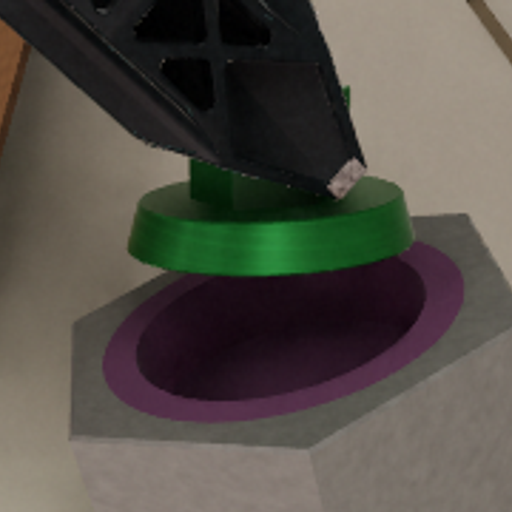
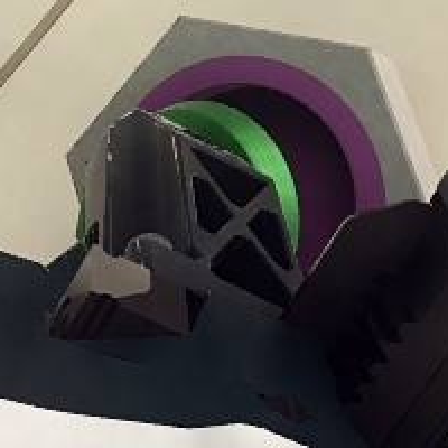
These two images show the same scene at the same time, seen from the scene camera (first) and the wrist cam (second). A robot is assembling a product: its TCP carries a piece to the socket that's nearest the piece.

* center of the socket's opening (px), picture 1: [276, 320]
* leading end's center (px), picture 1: [267, 244]
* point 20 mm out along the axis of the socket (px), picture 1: [245, 198]
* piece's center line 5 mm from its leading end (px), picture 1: [268, 210]
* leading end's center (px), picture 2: [199, 215]
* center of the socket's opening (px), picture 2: [238, 197]
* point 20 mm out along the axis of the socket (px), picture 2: [207, 201]
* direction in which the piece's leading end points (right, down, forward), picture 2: [0.67, 0.12, 0.74]
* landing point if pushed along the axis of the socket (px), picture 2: [214, 213]
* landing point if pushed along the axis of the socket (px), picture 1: [281, 301]

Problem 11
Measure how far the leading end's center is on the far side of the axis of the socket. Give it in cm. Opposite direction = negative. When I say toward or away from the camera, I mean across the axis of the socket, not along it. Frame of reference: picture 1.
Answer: 0.5

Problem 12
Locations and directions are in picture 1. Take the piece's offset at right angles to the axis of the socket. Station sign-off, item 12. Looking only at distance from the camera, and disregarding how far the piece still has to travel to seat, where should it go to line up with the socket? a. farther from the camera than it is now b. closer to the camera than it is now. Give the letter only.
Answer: b

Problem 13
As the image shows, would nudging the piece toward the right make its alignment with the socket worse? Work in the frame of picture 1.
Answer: Yes

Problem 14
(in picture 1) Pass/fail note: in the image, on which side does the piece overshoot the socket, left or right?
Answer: Right

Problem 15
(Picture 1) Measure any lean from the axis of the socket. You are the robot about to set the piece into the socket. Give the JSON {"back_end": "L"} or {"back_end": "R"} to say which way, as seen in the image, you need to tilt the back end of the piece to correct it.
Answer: {"back_end": "L"}

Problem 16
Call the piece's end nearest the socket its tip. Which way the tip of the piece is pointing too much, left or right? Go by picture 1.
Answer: It points too much to the left.

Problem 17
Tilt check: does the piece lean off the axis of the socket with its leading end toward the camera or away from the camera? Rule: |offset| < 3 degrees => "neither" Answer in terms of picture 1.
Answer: toward

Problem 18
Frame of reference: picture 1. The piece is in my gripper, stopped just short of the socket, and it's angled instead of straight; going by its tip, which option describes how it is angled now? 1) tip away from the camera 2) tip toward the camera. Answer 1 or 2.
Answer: 2
